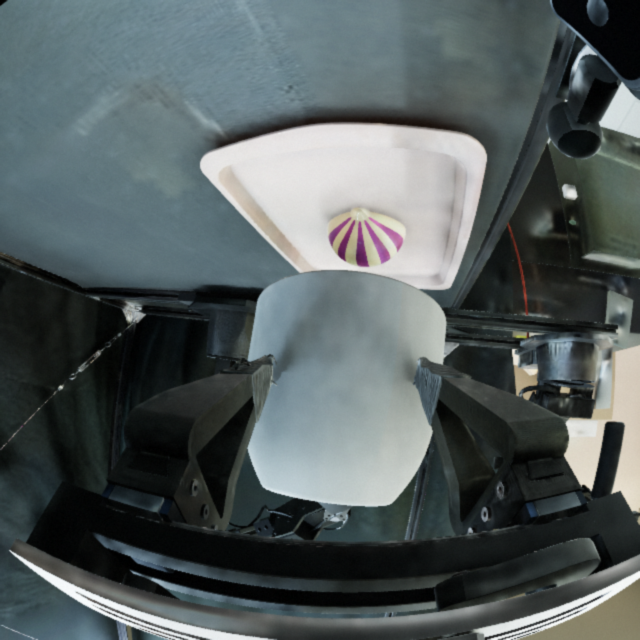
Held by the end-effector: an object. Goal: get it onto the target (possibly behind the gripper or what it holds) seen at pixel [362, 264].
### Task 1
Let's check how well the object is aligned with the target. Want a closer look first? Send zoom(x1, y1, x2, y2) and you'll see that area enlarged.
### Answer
zoom(190, 140, 500, 450)
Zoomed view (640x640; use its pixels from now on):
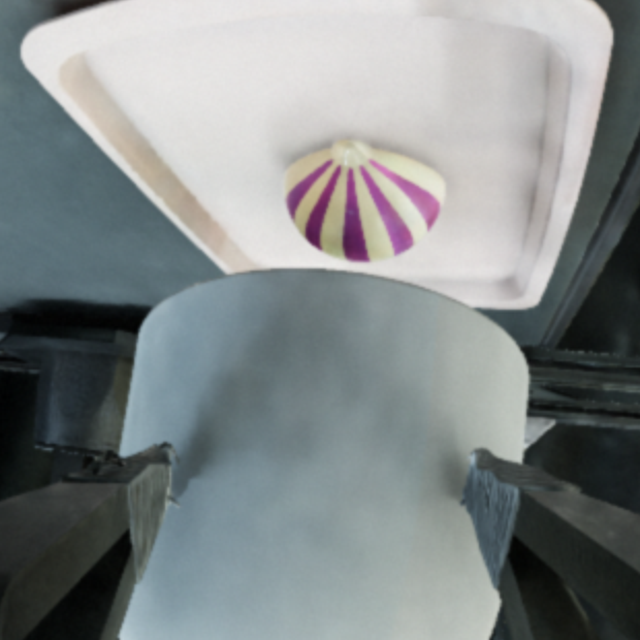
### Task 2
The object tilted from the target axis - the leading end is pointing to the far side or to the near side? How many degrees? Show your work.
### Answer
If it were straight, the object would be seen about 79° from end-on
It's seen about 64° from end-on
Its back end leans 79 - 64 = 15° to the near side, so its leading end points to the far side
=> 15 deg to the far side
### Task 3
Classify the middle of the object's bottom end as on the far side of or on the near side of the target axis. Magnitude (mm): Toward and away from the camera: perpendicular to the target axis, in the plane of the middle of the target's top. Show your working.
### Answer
Leading end at (331, 376), target at (356, 256)
Gap along the axis ≈ 41.4 mm
Pushed straight on, it lands at (345, 255)
Its miss has a component of 0.1 px to the far side
Scale that way ≈ 1.06 px/mm
Offset = 0.1 / 1.06 = 0.1 mm
=> 0.1 mm to the far side
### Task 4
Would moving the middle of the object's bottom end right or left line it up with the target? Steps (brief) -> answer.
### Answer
Leading end at (331, 376), target at (356, 256)
Gap along the axis ≈ 41.4 mm
Pushed straight on, it lands at (345, 255)
Its miss has a component of 11.6 px left
Scale that way ≈ 2.98 px/mm
Offset = 11.6 / 2.98 = 3.9 mm
=> right
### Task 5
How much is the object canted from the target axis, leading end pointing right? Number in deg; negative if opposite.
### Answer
0
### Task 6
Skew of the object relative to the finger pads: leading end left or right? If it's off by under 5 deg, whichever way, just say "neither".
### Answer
right
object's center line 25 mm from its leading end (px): (323, 449)
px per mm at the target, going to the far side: 1.1
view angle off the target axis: 69 deg
